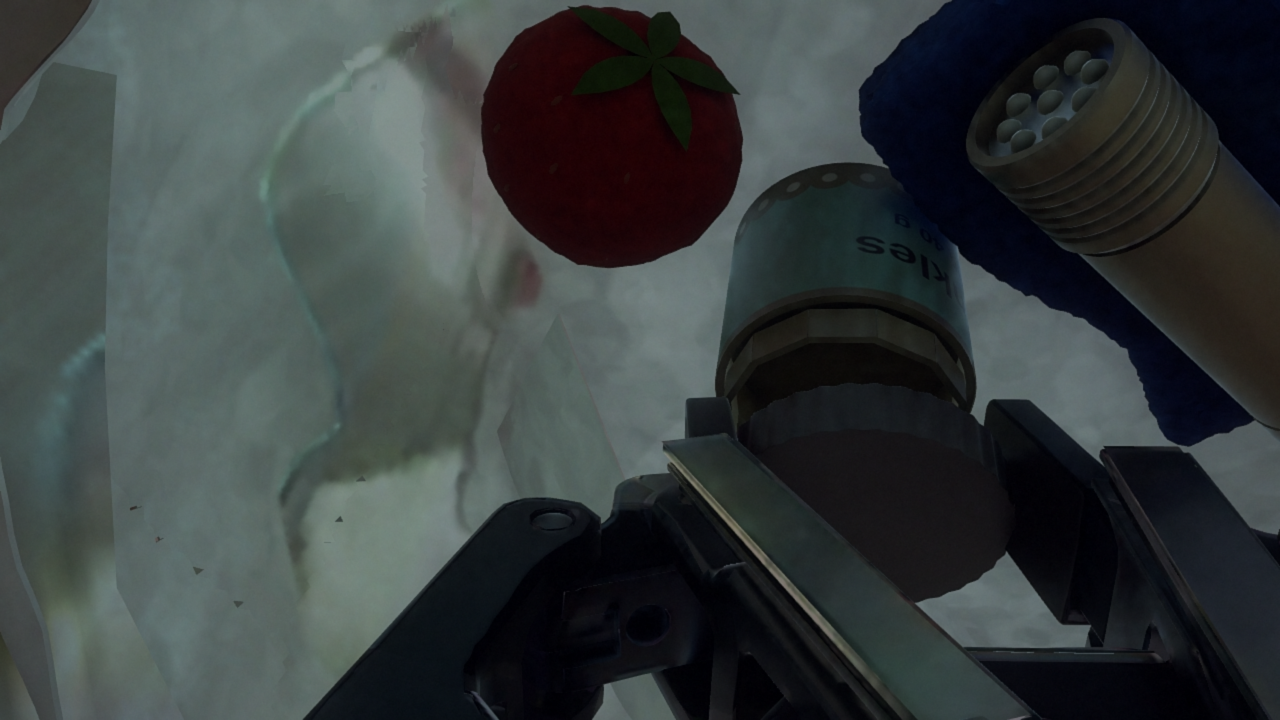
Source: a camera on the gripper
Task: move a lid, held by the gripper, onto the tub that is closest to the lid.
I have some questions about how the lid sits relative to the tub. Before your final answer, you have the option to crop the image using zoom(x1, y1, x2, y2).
zoom(540, 130, 1070, 660)
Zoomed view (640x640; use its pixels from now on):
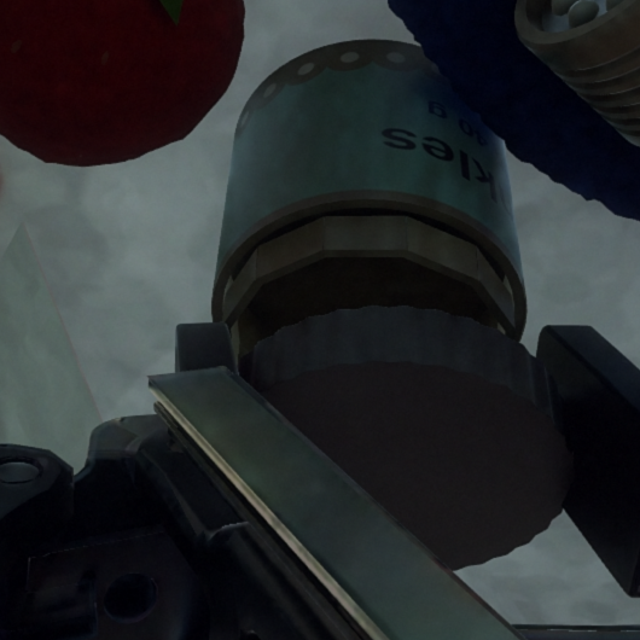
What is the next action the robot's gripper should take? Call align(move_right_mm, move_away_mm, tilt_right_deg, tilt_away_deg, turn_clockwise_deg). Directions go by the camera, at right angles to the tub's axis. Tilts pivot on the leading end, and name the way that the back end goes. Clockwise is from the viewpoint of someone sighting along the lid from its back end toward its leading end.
align(-3.0, -5.3, 0, 0, 0)
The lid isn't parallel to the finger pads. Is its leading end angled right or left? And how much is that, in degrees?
9° right
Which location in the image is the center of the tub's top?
(364, 355)
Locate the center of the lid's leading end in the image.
(386, 424)
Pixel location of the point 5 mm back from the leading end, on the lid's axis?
(386, 451)
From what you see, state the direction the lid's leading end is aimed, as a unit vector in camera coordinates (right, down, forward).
[0.15, -0.69, 0.71]
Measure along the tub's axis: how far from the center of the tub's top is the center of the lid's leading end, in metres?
0.0084 m
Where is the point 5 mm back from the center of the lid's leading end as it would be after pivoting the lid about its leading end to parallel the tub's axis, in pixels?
(386, 451)
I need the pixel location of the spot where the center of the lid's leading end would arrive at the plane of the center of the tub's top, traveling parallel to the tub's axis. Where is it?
(385, 380)
